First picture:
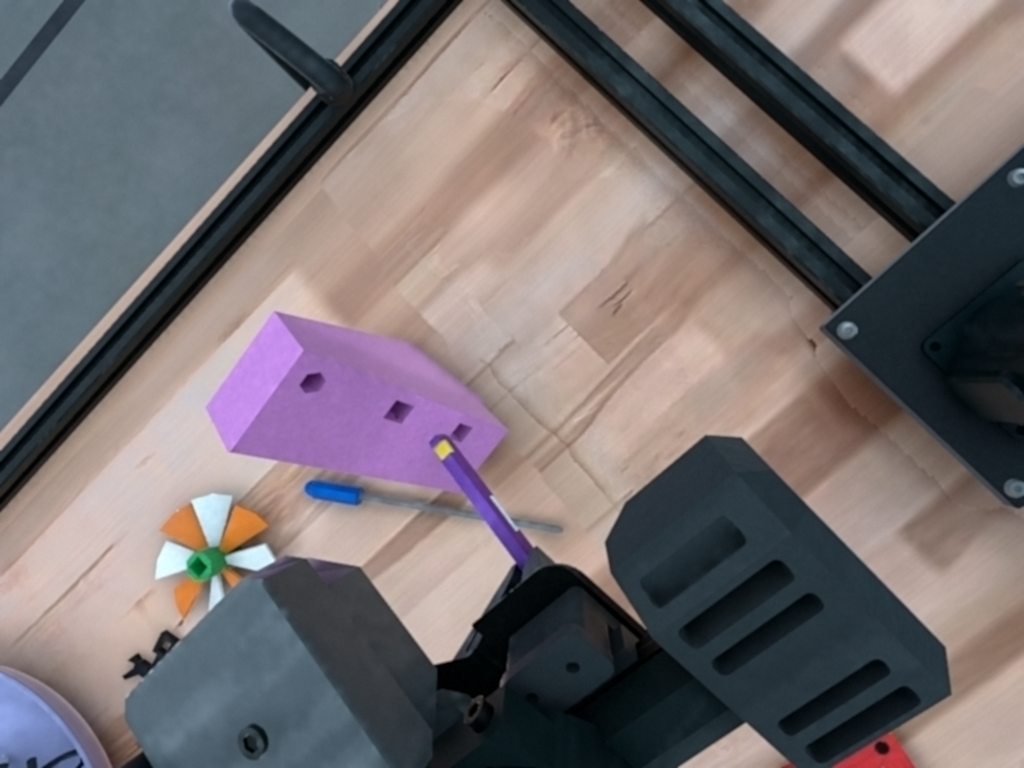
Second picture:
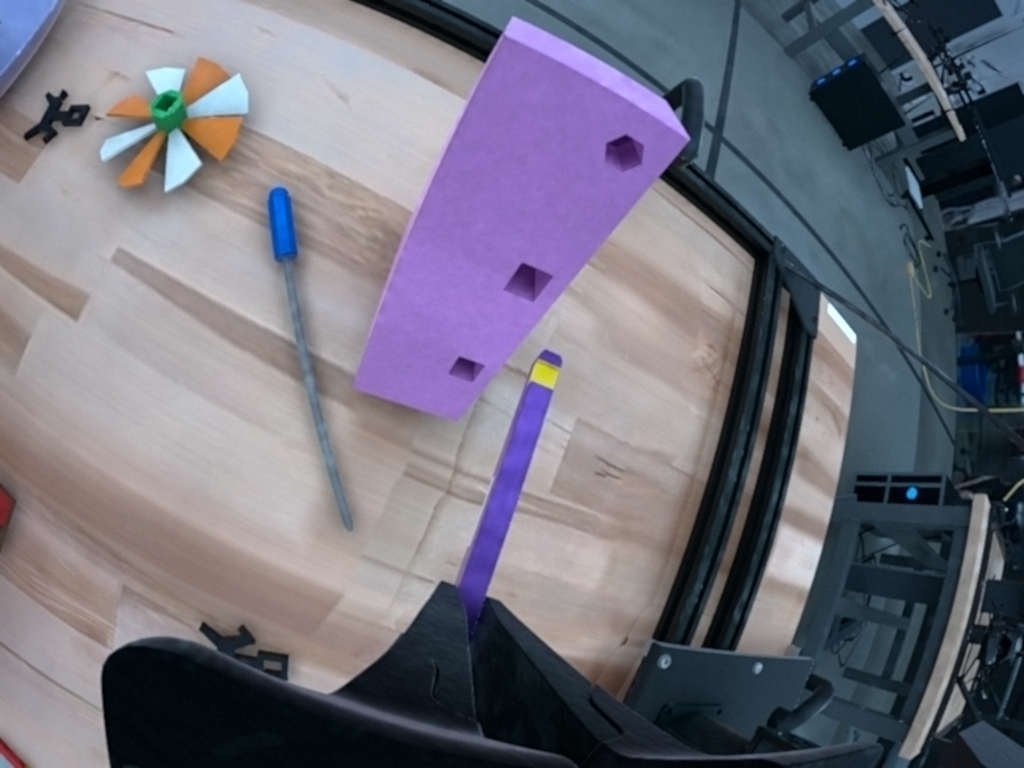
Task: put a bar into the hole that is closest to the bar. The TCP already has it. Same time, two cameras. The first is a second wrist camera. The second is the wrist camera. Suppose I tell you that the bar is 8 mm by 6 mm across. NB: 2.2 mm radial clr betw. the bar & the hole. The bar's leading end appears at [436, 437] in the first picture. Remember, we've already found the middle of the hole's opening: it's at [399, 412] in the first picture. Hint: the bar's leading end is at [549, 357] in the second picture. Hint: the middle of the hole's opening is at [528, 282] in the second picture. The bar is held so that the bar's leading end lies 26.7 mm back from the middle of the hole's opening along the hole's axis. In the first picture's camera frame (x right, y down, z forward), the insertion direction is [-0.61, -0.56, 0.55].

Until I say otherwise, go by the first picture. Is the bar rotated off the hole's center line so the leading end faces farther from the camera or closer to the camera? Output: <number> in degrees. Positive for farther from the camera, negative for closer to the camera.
-17

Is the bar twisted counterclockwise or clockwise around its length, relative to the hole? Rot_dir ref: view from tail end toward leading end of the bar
Counterclockwise

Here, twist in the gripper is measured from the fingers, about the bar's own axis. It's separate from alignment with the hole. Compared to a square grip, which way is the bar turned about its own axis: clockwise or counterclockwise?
Counterclockwise

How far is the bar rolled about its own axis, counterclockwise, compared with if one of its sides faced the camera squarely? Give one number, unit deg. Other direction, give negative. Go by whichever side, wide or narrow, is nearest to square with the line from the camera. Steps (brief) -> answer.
Across its leading end, its midline runs from [432, 441] to [440, 433]
Square to the camera, that would run from [430, 441] to [441, 433]
So it's rolled about 30° counterclockwise
Answer: 30

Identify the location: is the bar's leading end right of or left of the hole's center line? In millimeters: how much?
Right, 5.1 mm

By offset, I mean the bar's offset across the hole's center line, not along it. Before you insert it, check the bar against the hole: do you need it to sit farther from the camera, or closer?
Farther

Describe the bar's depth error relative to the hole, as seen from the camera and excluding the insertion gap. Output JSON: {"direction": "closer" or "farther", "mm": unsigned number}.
{"direction": "closer", "mm": 4.0}
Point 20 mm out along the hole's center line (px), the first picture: [422, 439]
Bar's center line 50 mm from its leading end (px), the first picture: [509, 535]
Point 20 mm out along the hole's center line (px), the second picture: [525, 333]
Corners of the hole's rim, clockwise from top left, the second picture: [521, 261], [554, 275], [533, 302], [502, 289]
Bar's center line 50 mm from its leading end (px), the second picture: [483, 549]
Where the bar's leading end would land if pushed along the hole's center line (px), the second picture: [549, 286]
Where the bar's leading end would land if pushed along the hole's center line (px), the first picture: [404, 400]

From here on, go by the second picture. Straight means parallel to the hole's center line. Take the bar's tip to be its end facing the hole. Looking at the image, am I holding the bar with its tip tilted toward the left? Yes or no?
No

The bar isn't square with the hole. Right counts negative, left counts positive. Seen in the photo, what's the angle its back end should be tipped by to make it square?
-15°
